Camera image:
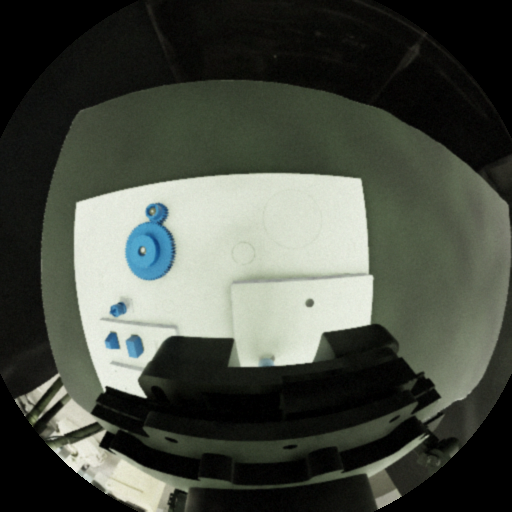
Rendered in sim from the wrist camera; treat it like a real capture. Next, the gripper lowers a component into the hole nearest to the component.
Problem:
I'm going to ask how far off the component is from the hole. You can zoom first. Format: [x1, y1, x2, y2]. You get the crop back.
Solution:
[220, 310, 320, 410]
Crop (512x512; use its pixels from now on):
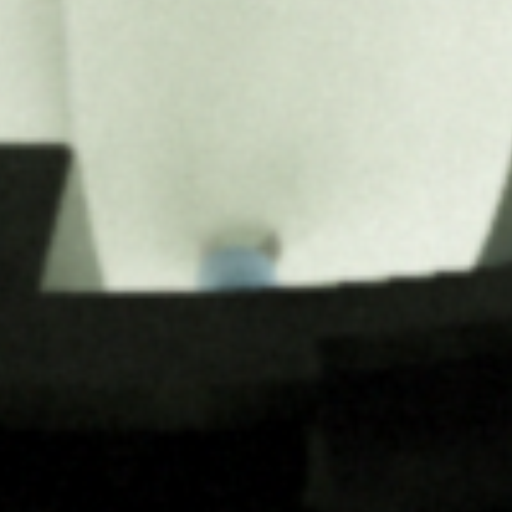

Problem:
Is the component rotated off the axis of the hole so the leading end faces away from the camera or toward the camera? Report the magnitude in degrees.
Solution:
Hard to tell from this view: probably between 10° toward and 20° away. A closer look or another angle would help.

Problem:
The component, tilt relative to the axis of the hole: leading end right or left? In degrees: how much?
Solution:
Unclear from this view: somewhere between 13° left and 18° right. I'd look again from closer, or from another side.

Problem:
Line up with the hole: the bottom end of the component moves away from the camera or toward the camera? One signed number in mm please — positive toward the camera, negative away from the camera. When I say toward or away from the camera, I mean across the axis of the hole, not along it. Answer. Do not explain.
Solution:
-2

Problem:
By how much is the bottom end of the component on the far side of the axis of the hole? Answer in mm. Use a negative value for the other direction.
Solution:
-2

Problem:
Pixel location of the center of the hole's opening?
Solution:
(240, 252)

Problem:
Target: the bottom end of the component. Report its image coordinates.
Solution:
(236, 283)

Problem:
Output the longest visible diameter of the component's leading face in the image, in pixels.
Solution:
86 px

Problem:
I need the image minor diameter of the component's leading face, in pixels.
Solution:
77 px

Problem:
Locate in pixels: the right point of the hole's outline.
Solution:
(282, 246)

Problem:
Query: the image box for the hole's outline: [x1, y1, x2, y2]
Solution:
[199, 217, 282, 285]

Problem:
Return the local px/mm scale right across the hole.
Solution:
5.0

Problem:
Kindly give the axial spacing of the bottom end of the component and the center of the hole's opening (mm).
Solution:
14 mm

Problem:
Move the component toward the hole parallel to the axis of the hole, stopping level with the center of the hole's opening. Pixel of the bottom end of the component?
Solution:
(231, 245)

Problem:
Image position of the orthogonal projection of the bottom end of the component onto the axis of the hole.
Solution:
(246, 289)
